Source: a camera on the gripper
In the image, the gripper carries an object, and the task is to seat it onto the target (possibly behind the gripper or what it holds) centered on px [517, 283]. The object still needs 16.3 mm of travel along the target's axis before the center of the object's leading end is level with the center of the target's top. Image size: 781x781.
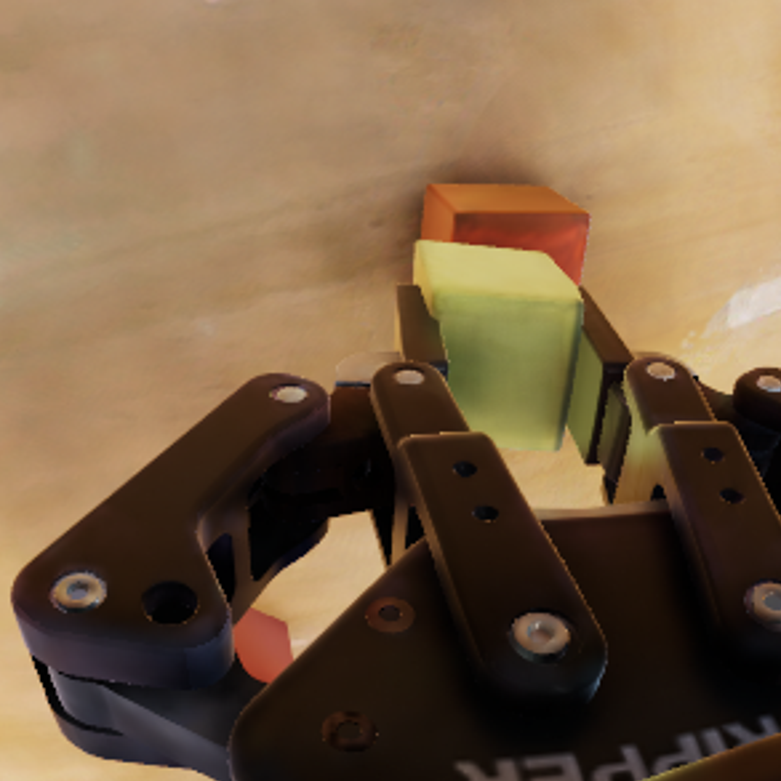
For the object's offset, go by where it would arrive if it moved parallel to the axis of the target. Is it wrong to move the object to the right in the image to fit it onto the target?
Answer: No

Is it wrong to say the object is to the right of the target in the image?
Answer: Yes

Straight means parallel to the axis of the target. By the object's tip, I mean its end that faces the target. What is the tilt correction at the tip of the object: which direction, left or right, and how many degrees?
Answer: Left, 15.3°
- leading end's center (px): (476, 313)
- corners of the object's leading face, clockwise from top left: (415, 238), (549, 246), (531, 382), (406, 376)
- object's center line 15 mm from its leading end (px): (480, 343)
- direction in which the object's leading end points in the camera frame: [0.04, -0.29, 0.96]
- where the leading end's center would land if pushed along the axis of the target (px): (454, 287)
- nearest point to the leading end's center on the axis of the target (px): (542, 308)
